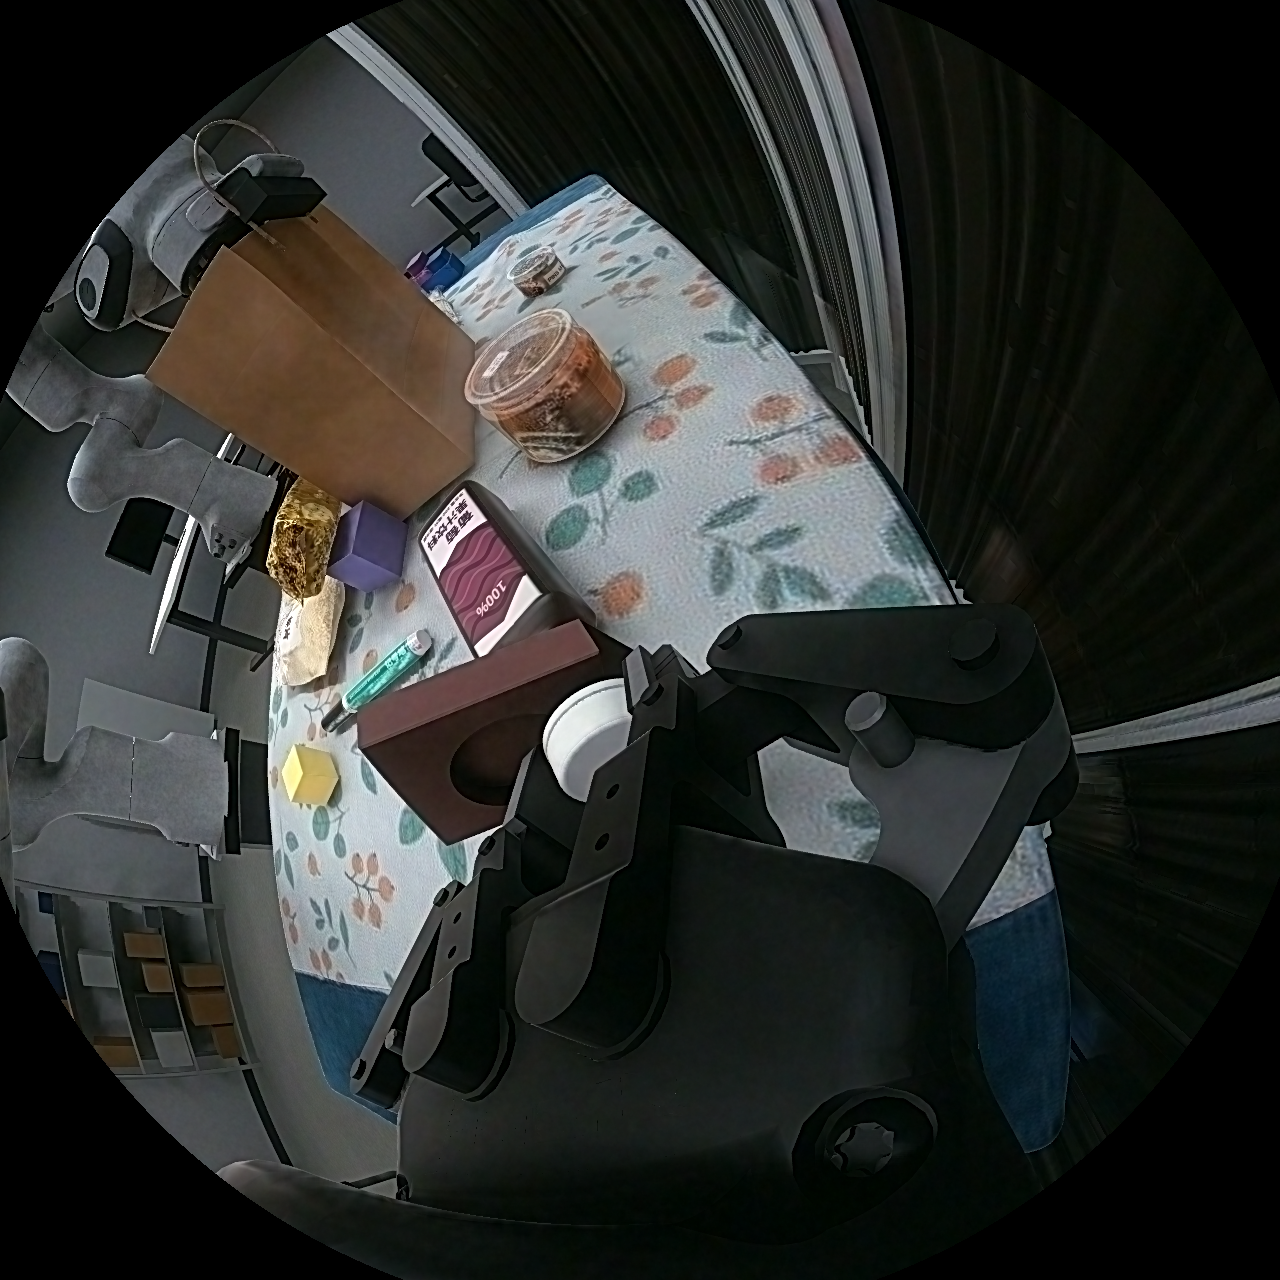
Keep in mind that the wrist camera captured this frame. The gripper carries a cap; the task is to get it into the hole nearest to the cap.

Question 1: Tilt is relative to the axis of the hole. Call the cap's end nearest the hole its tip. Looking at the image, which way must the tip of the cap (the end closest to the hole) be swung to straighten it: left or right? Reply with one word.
left

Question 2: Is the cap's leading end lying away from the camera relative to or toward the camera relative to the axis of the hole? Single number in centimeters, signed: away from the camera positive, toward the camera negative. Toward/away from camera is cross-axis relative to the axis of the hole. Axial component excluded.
-0.9

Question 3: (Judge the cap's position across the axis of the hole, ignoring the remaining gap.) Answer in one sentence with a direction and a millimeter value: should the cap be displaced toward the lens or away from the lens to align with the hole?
It should be displaced 9 mm away from the lens.

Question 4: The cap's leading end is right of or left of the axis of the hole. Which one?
right

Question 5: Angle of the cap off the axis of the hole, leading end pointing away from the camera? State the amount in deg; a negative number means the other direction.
2.2

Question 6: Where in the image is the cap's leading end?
[604, 728]

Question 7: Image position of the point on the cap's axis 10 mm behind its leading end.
[617, 752]

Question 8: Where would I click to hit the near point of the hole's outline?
[492, 722]

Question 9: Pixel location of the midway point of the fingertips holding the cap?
[605, 732]

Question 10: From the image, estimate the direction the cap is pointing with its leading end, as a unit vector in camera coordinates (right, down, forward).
[-0.40, -0.55, 0.74]

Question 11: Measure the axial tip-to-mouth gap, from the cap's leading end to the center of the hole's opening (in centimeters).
0.9 cm

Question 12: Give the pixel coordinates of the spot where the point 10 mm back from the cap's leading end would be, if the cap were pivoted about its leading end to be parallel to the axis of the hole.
[618, 752]

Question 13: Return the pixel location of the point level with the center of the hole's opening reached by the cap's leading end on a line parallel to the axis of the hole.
[593, 708]
